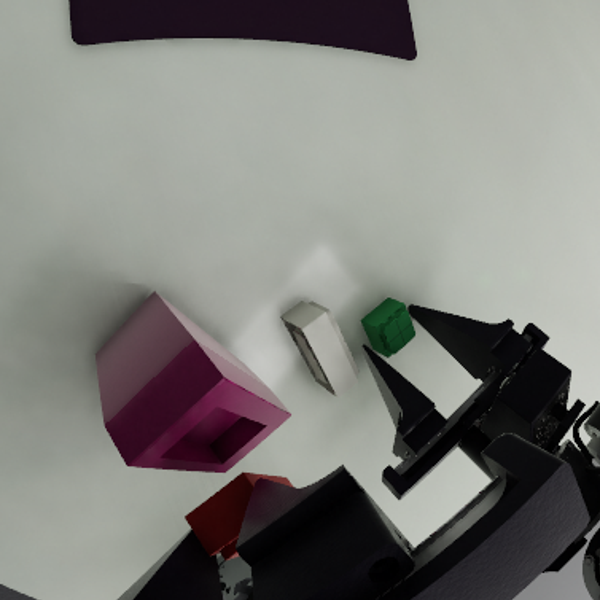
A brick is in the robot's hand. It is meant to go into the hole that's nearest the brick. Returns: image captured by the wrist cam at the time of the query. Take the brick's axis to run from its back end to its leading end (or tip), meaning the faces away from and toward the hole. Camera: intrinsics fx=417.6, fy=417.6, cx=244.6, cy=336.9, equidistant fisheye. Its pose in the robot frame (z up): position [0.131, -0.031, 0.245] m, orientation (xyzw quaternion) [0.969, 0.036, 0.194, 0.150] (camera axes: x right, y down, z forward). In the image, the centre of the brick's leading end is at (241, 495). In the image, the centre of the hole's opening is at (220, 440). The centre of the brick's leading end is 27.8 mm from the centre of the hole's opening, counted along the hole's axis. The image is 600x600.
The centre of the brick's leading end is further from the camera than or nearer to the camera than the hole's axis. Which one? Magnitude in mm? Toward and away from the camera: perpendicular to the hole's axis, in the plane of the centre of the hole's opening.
Can't tell exactly from this view: probably between 6.0 mm nearer and 4.0 mm further. I'd look again from closer, or from another side.
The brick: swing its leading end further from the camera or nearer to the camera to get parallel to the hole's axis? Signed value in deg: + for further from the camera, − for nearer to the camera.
-1.0
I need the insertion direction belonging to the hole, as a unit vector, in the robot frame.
[-0.36, 0.43, -0.83]
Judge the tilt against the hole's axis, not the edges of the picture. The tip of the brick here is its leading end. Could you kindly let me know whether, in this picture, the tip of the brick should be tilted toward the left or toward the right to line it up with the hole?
The tip should be tilted toward the left.
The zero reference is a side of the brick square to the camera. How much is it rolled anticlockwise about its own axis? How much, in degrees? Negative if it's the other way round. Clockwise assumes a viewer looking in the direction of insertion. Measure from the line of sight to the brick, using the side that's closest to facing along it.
+17.7
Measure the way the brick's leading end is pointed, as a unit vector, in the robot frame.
[-0.33, 0.44, -0.84]
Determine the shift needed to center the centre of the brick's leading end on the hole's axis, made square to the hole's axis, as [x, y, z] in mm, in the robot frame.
[5.1, 5.2, 0.5]
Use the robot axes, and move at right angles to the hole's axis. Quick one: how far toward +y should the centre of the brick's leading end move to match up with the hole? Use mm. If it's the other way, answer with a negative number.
+5.2
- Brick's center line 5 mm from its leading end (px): (247, 503)
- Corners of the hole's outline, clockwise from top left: (159, 457), (216, 406), (267, 425), (222, 464)
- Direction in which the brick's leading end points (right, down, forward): [-0.55, -0.67, 0.49]
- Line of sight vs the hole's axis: 70.9°
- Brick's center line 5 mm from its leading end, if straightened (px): (248, 503)
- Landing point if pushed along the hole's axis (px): (208, 449)
